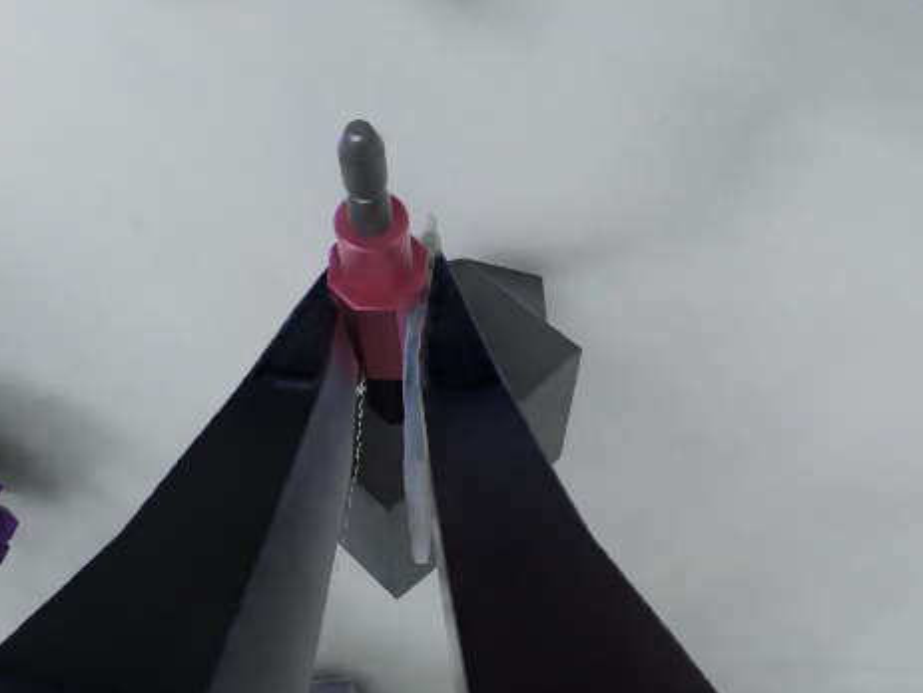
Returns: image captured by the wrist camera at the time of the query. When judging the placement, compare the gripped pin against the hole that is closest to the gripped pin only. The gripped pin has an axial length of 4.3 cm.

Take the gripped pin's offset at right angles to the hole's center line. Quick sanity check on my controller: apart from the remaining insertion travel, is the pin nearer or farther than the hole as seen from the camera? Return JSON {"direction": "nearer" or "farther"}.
{"direction": "nearer"}
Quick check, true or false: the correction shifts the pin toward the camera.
False
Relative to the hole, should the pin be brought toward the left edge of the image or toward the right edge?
It should be brought toward the right edge.
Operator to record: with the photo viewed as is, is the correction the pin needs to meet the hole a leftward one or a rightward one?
Rightward
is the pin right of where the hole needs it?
no
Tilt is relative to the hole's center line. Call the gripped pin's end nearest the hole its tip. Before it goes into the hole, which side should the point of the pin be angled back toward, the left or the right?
It should be angled back toward the left.
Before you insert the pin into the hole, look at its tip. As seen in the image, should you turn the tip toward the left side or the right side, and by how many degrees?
The left side, 2 degrees
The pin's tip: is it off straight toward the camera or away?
Away, by 11°.
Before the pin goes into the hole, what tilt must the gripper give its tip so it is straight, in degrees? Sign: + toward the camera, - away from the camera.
+11°
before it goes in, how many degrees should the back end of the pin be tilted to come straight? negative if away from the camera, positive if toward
-11°
